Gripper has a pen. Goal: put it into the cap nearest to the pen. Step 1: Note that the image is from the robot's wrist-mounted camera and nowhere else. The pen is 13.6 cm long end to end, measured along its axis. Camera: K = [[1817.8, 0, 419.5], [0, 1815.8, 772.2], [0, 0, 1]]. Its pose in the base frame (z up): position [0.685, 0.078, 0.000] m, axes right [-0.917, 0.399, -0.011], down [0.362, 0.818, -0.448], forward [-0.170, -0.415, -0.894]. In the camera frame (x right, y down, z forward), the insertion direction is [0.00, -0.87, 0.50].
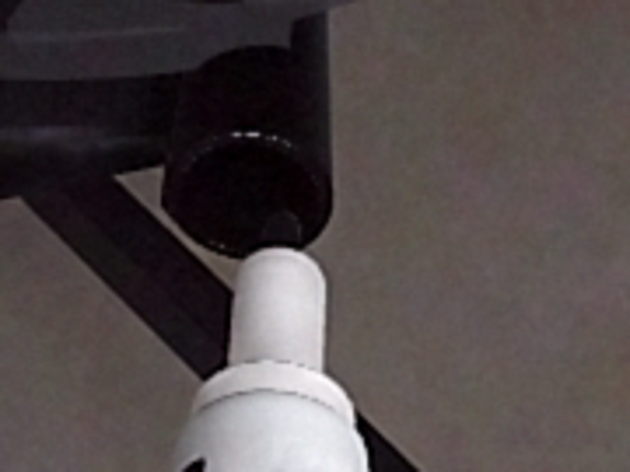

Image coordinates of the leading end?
(282, 215)
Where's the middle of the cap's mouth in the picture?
(249, 200)
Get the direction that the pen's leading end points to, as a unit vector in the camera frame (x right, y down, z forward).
[-0.01, -0.85, 0.52]
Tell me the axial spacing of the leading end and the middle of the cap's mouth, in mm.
1.6
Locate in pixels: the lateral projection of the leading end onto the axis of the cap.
(248, 213)
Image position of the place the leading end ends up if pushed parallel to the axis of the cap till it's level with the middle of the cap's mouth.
(283, 202)
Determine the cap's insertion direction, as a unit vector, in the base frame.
[-0.39, -0.92, -0.06]
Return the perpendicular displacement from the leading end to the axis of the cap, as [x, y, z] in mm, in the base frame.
[2.6, -1.2, 0.3]
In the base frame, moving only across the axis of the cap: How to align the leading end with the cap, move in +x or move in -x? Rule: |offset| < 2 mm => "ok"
+x
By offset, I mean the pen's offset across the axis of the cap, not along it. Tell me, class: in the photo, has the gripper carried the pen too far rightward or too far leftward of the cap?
It has carried it too far rightward.
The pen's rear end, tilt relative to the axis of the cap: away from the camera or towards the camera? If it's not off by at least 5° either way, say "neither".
neither
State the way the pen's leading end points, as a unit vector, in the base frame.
[-0.39, -0.92, -0.08]
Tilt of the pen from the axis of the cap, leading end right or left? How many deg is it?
0°
